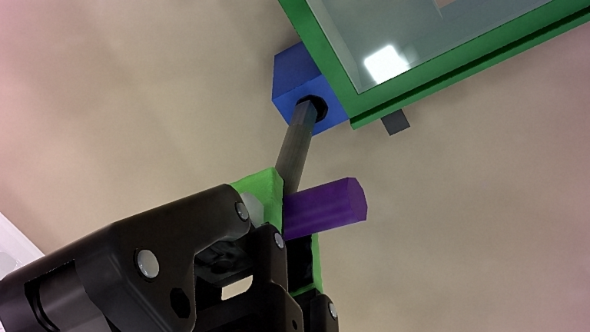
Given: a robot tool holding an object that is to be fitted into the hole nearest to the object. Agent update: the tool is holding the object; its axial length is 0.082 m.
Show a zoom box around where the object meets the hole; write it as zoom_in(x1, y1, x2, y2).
zoom_in(250, 60, 350, 160)
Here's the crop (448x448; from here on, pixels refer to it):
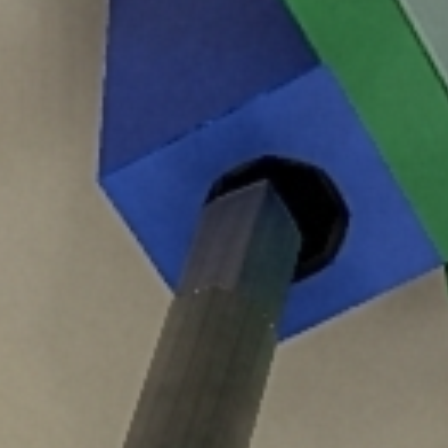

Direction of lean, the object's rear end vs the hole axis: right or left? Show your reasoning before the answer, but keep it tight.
Leading end at (257, 209)
30 mm back along its center line: (203, 387)
If it were straight, that would be at (264, 371)
The difference has a component of 61.7 px left
At about 10.54 px/mm, that's 61.7 / 10.54 = 5.9 mm
Its rear end leans asin(5.9 / 30) = 11° that way, so its leading end points right
So: Left

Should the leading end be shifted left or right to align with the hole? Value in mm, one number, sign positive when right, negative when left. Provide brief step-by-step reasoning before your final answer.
Leading end at (257, 209), hole at (274, 222)
Gap along the axis ≈ 3.9 mm
Pushed straight in, it lands at (256, 190)
Its miss has a component of 16.4 px left
Scale that way ≈ 9.36 px/mm
Offset = 16.4 / 9.36 = 1.8 mm
So: 1.8

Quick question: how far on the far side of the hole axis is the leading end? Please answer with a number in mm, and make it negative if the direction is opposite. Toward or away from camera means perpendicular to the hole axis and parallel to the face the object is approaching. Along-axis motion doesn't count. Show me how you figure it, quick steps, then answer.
Leading end at (257, 209), hole at (274, 222)
Gap along the axis ≈ 3.9 mm
Pushed straight in, it lands at (256, 190)
Its miss has a component of 33.0 px closer to the camera
Scale that way ≈ 8.2 px/mm
Offset = 33.0 / 8.2 = 4.0 mm
So: -4.0

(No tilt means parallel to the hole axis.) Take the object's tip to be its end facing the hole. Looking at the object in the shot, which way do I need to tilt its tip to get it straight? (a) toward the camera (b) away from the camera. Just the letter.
b

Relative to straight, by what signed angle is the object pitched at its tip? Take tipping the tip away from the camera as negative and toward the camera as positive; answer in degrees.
+4°

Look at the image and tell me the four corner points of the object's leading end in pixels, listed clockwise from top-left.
(212, 194), (269, 171), (301, 223), (244, 245)

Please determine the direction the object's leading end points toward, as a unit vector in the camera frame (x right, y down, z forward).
[0.19, -0.65, 0.74]

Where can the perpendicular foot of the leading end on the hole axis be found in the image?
(275, 241)
